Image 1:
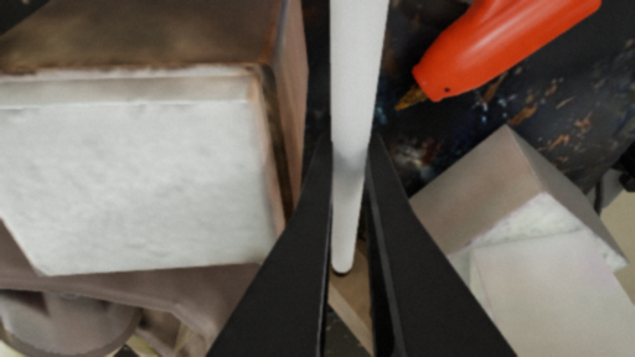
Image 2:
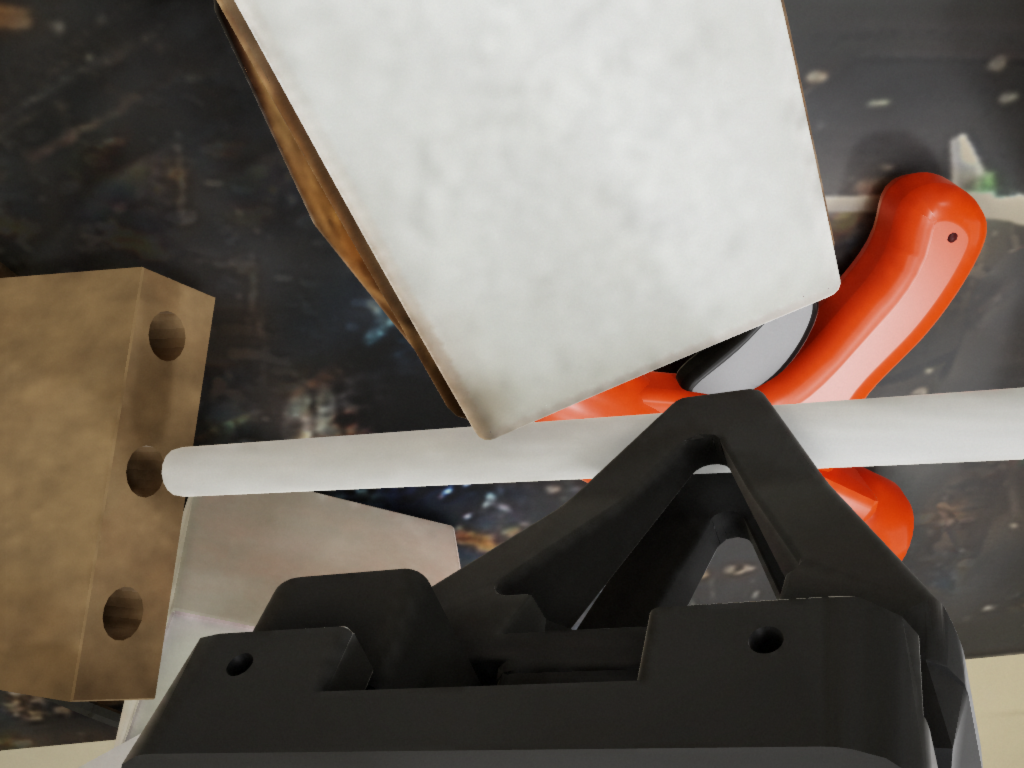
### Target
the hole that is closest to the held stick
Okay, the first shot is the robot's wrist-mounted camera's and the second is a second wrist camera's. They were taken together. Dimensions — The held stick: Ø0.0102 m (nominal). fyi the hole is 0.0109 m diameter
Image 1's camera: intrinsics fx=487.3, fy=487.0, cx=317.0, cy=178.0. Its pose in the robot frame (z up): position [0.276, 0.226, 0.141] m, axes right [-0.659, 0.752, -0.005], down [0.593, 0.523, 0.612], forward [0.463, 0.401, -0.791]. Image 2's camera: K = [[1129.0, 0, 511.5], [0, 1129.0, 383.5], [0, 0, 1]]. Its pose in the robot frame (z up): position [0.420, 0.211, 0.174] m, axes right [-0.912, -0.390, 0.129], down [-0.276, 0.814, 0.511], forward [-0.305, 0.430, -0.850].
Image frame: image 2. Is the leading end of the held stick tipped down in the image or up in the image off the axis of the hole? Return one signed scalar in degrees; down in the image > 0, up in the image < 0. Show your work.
Leading end at [178, 472]
50 mm back along its center line: [378, 460]
If it were straight, that would be at [377, 478]
The difference has a component of 18.2 px up in the image
At about 5.3 px/mm, that's 18.2 / 5.3 = 3.4 mm
Its rear end leans asin(3.4 / 50) = 4° that way, so its leading end points down in the image
Answer: 4
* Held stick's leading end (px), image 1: [342, 262]
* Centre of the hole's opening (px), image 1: [341, 266]
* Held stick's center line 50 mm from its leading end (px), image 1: [344, 230]
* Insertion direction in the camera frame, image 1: [-0.02, 0.38, 0.93]
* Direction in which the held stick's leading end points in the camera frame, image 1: [0.03, 0.42, 0.91]
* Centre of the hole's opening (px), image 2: [145, 471]
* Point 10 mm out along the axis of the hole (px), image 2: [181, 472]
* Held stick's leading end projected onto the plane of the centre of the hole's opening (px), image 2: [145, 471]
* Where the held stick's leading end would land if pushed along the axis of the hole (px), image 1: [340, 266]

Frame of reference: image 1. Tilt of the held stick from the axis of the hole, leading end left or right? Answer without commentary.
Right
